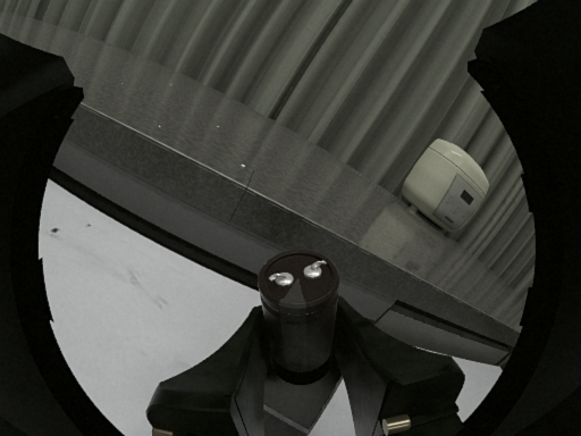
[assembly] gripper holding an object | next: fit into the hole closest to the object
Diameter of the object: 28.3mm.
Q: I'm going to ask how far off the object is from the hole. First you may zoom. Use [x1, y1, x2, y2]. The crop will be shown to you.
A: [200, 226, 410, 436]
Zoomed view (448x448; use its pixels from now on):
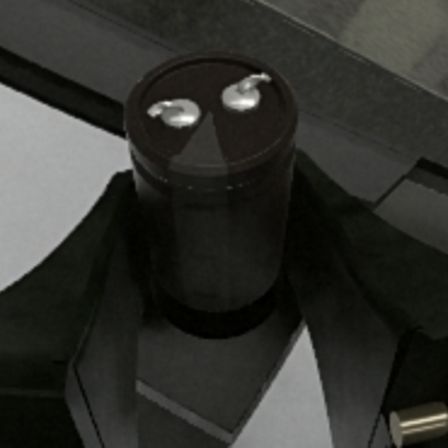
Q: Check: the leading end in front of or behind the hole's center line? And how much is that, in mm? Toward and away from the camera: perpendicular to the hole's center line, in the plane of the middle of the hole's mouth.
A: 4.0 mm behind
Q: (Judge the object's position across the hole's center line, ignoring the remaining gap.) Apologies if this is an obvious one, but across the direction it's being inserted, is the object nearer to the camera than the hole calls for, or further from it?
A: further
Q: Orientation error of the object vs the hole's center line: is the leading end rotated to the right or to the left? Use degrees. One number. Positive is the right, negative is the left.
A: -1
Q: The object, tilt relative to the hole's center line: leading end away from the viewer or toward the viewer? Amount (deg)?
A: 7 degrees toward
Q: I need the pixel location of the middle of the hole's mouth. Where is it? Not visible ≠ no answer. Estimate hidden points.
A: (216, 278)
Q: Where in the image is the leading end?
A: (216, 258)
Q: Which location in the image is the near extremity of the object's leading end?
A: (220, 314)
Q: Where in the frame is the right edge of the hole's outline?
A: (282, 272)
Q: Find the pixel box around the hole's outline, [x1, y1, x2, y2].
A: [150, 221, 283, 339]
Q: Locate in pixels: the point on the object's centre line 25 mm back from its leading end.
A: (214, 193)
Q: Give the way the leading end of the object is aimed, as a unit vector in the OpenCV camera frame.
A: [0.05, 0.84, 0.53]
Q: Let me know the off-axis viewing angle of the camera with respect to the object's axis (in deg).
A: 30
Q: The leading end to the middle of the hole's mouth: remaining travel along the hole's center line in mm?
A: 2.5 mm
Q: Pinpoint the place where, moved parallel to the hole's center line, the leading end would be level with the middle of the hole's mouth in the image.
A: (217, 262)
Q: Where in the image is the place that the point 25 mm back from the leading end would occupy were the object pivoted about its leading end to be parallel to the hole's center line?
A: (213, 206)
